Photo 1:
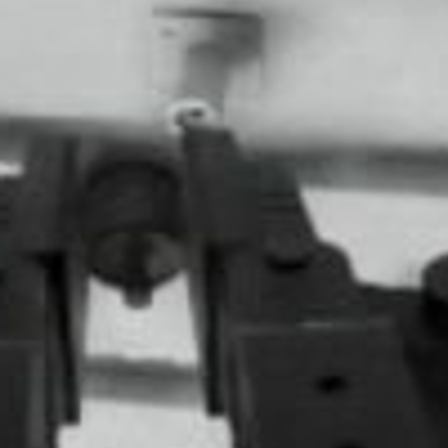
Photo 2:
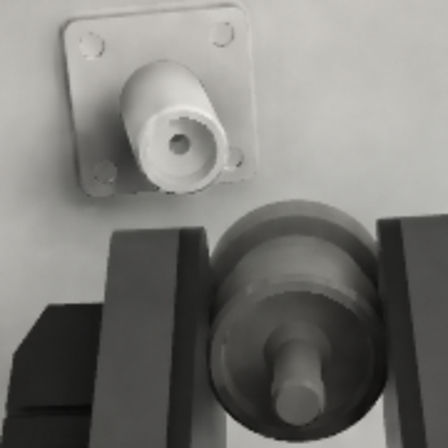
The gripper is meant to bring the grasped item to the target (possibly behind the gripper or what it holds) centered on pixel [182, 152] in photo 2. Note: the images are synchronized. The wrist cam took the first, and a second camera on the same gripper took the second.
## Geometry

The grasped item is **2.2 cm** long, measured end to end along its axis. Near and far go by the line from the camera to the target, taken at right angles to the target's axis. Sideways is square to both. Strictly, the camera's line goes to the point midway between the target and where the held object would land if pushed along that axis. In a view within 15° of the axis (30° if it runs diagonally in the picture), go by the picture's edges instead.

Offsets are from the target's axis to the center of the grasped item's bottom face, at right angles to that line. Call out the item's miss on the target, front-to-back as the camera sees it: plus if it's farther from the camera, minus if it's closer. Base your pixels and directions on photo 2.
+7.1 mm
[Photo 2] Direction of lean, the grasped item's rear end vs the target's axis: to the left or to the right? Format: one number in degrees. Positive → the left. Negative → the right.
10
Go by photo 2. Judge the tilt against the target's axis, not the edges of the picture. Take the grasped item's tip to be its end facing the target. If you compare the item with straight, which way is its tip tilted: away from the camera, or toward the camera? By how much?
Away from the camera, 4 degrees
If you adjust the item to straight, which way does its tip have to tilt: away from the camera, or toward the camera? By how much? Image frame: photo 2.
Toward the camera, 4 degrees
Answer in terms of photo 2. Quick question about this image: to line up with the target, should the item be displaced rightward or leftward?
It should be displaced leftward.
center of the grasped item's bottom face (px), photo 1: (132,180)
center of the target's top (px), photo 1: (195,121)
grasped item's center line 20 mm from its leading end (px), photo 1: (137,289)
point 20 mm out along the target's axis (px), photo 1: (178,212)
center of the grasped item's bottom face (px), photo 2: (297,284)
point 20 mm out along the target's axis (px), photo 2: (214,230)
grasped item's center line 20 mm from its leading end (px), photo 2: (297,391)
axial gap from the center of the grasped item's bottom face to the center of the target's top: 20.1 mm
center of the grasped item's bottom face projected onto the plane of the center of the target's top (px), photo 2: (256,201)
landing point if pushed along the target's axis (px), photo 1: (153,90)
